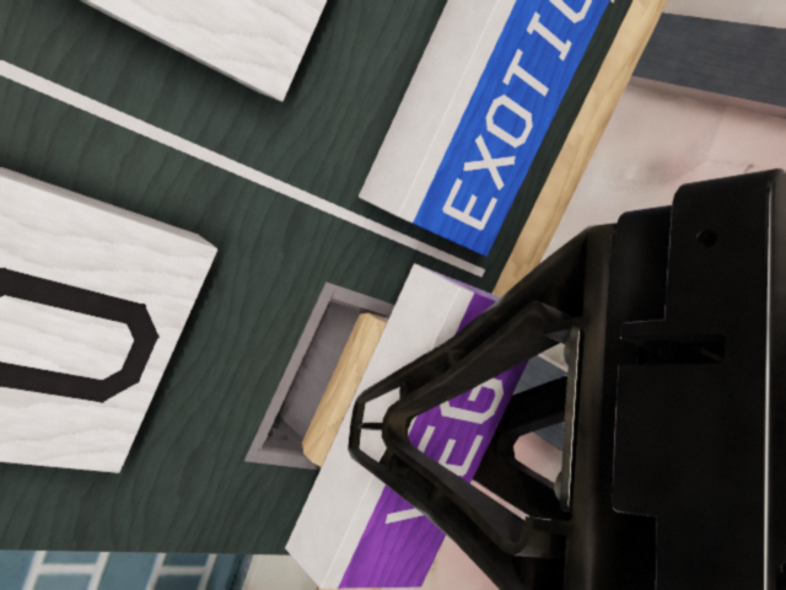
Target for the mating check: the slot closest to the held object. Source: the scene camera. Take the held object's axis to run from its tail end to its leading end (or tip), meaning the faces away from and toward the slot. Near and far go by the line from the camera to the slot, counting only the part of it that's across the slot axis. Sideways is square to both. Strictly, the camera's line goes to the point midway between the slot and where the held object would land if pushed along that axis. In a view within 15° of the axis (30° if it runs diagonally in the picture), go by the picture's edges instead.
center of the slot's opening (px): (325, 381)
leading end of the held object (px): (351, 383)
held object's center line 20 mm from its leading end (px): (397, 418)
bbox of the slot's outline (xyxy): [262, 300, 386, 456]
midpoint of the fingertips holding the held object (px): (412, 438)
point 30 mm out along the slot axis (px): (395, 438)
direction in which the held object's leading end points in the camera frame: [-0.60, -0.35, 0.72]
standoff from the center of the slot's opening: 2 mm
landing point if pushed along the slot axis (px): (346, 379)
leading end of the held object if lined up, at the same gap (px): (330, 385)
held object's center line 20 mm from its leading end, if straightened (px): (397, 419)

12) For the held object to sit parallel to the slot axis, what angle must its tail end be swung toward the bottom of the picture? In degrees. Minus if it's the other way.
0.6

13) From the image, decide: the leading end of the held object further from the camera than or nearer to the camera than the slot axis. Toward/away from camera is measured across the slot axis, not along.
further

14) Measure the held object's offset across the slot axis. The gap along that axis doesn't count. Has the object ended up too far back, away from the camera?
Yes

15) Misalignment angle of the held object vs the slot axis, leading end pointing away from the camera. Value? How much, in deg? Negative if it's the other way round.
0.9

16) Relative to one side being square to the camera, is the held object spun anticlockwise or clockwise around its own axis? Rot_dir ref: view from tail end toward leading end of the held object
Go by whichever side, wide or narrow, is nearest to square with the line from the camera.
anticlockwise
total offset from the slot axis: 7 mm
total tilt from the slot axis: 1.1 degrees
